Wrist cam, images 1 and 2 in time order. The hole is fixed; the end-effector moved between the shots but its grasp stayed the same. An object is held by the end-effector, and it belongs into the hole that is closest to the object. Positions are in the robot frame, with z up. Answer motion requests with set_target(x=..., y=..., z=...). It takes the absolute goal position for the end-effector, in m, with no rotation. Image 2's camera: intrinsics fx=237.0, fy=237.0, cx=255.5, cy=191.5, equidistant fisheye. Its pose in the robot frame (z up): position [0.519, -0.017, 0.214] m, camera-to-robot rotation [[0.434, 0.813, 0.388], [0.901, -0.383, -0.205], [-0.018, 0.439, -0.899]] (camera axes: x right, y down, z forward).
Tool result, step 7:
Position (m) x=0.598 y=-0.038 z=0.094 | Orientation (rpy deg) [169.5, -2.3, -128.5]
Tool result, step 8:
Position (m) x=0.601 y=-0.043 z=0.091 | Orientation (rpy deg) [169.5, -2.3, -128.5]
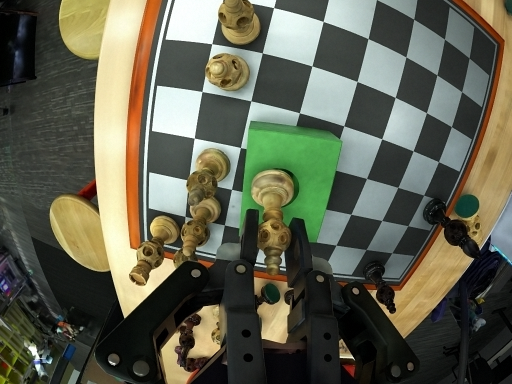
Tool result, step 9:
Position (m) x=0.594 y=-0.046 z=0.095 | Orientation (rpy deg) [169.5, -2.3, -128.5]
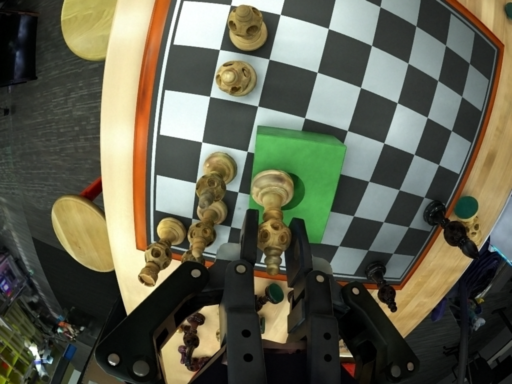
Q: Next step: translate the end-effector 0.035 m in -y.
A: set_target(x=0.594, y=-0.081, z=0.095)
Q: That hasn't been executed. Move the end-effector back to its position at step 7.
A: set_target(x=0.598, y=-0.038, z=0.094)
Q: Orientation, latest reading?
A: [169.5, -2.3, -128.5]
